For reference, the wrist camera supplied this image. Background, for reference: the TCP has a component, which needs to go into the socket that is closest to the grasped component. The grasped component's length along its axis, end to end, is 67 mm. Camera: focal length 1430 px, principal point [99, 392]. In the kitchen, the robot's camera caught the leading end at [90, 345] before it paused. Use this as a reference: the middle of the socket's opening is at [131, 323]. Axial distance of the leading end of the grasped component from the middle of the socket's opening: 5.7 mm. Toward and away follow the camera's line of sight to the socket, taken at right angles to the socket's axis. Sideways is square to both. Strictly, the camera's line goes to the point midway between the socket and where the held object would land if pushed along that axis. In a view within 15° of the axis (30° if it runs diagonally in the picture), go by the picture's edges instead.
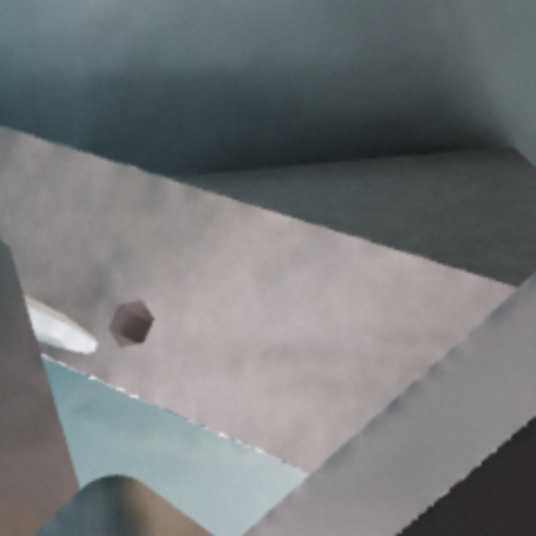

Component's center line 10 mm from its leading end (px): [45, 324]
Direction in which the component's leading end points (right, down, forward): [0.56, 0.24, 0.79]
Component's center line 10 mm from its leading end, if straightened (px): [45, 324]
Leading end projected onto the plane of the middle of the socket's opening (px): [113, 356]

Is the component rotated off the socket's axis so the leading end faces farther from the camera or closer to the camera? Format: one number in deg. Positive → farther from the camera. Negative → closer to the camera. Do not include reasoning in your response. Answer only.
0.1

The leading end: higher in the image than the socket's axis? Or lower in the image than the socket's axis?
Lower
